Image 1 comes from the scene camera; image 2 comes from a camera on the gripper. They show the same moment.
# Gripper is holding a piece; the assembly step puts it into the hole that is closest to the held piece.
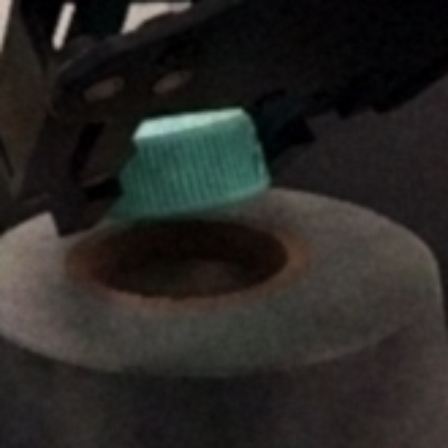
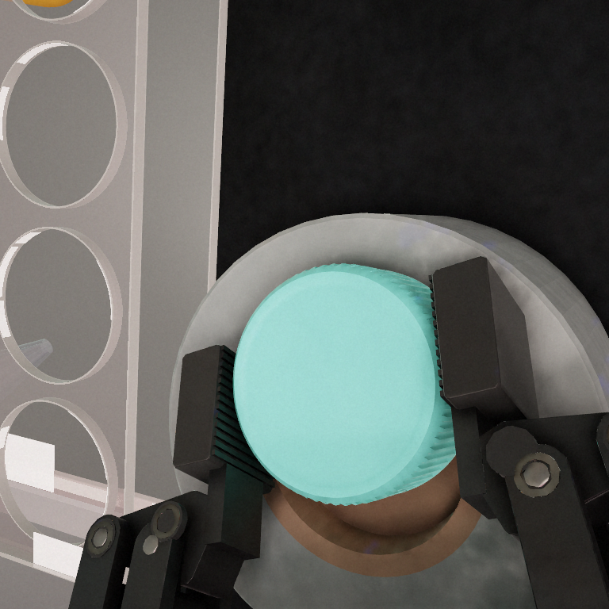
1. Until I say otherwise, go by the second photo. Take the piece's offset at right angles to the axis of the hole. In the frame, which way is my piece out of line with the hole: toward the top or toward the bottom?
top
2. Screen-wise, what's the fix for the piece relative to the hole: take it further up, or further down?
Take it further down on the screen.
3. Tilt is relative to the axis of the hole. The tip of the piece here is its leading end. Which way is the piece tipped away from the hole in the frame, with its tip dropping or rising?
dropping
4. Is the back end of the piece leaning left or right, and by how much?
Left, 4°
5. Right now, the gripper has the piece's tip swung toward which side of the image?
Right
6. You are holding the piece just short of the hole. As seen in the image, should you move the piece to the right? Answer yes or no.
No
